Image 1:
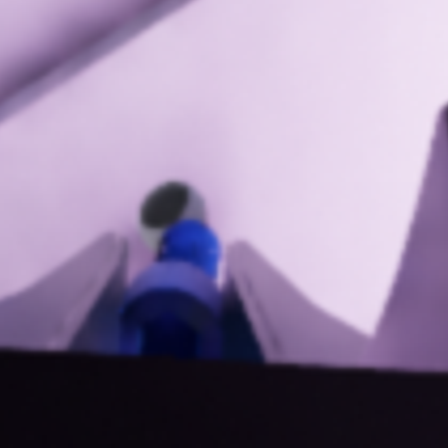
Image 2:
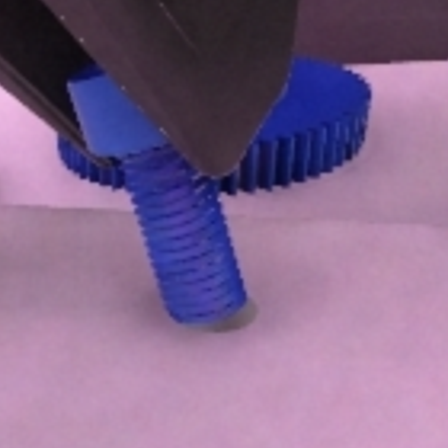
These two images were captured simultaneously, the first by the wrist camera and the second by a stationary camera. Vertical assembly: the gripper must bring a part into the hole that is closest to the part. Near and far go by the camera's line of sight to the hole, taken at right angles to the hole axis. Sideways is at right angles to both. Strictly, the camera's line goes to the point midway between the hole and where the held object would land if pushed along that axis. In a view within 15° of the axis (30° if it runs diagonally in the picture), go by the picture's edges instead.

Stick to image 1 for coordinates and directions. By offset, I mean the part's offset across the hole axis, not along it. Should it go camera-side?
Yes.

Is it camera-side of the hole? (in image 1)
No.

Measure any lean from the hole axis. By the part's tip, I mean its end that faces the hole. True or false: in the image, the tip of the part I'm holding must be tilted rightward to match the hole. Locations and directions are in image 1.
False

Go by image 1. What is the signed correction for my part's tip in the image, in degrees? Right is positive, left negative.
-16°

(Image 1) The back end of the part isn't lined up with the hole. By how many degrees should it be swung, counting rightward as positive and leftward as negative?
+16°
